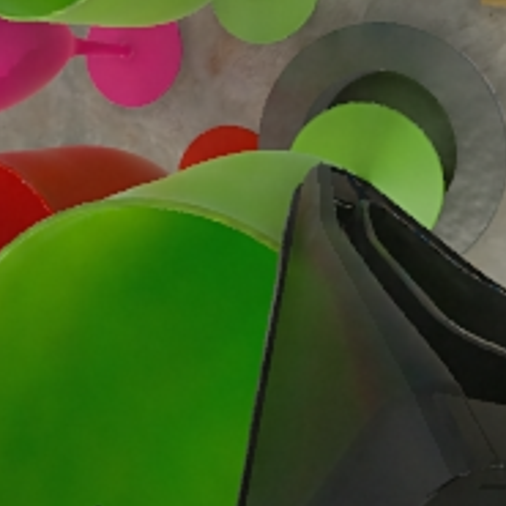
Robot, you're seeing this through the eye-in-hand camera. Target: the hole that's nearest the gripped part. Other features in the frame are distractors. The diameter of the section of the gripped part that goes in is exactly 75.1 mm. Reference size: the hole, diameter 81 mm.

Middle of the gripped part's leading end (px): (362, 182)
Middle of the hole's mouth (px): (375, 150)
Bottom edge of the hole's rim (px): (375, 232)
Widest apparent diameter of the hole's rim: 164 px
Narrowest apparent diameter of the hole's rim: 155 px
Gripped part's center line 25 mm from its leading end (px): (350, 198)
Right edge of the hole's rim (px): (456, 153)
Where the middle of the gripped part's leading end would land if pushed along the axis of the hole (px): (372, 175)

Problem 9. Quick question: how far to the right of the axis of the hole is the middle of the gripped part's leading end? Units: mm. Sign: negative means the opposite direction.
-1.4

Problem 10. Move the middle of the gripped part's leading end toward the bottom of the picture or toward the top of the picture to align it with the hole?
Up

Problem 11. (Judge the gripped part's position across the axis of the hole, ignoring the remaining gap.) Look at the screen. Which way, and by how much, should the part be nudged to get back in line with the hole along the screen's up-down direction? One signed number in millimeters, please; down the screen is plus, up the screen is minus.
-12.5 mm

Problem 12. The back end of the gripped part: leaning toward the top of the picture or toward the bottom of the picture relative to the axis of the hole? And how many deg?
Down, 4°

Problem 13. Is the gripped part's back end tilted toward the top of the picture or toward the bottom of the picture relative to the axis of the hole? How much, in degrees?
Down, 4°
